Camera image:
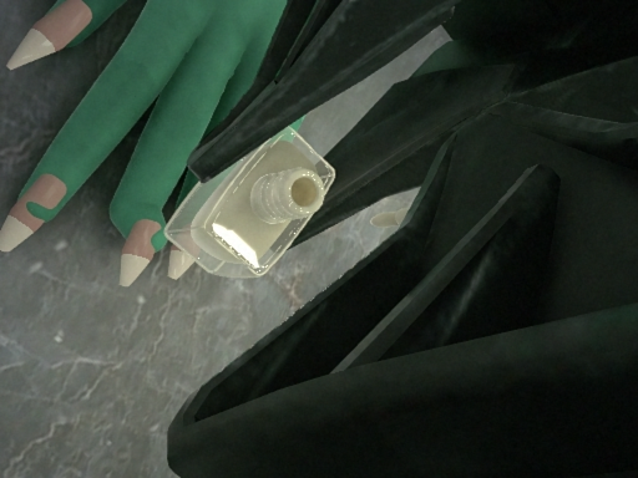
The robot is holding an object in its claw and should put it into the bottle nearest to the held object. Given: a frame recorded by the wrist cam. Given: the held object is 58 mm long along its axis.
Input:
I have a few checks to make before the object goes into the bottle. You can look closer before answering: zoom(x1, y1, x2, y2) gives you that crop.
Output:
zoom(260, 130, 420, 290)
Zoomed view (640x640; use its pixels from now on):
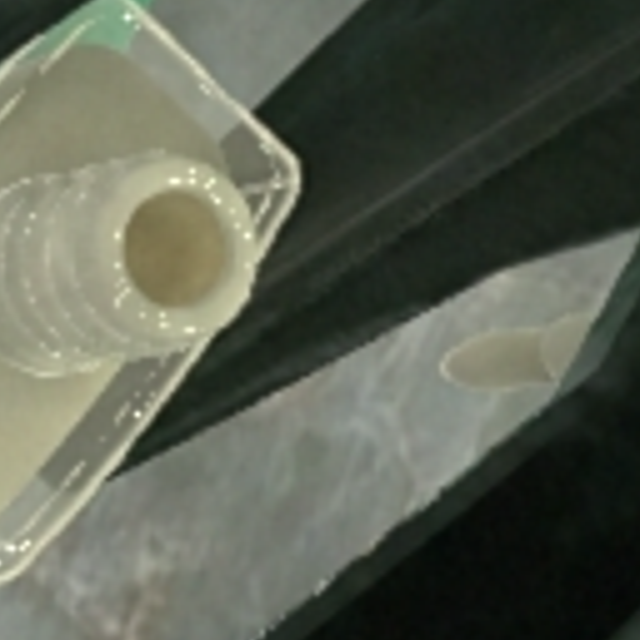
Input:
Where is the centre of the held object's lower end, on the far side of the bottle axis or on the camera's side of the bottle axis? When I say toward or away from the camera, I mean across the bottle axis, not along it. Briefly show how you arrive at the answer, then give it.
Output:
Leading end at (459, 365), bottle at (178, 248)
Gap along the axis ≈ 11.5 mm
Pushed straight in, it lands at (337, 383)
Its miss has a component of 132.0 px away from the camera
Scale that way ≈ 14.73 px/mm
Offset = 132.0 / 14.73 = 9.0 mm
Answer: far side
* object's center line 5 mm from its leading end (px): (511, 359)
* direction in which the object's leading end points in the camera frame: [-0.48, 0.05, 0.87]
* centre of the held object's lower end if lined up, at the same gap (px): (294, 222)
